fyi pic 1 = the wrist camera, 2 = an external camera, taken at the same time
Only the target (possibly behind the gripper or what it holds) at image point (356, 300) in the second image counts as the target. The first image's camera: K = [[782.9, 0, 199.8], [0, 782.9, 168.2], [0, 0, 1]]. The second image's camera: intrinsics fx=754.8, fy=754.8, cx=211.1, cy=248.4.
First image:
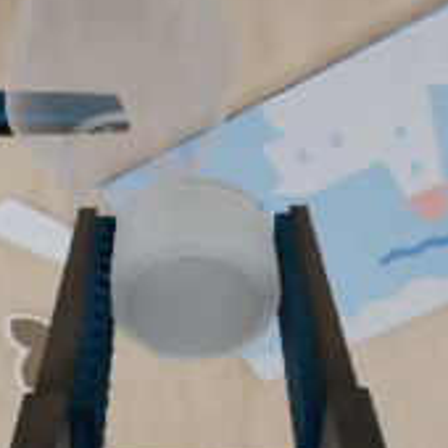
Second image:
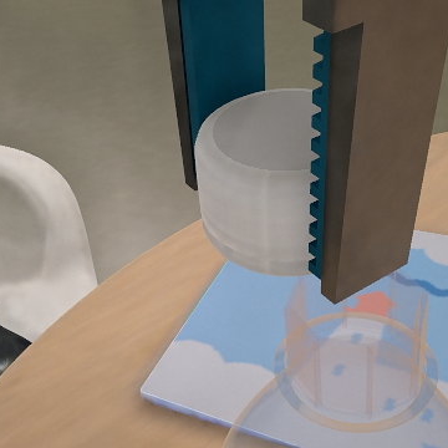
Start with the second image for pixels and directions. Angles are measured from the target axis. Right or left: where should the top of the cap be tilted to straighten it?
left

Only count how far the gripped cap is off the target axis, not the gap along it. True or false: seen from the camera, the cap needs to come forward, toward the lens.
True

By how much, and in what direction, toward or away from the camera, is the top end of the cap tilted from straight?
5° toward the camera

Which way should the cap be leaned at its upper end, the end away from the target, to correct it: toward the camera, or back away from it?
Back away from it

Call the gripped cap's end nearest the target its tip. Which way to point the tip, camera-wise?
Toward the camera.

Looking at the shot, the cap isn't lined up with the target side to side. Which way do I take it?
Right

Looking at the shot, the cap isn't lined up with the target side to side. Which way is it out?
Left

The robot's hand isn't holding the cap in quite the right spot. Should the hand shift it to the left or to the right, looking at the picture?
It should shift it to the right.
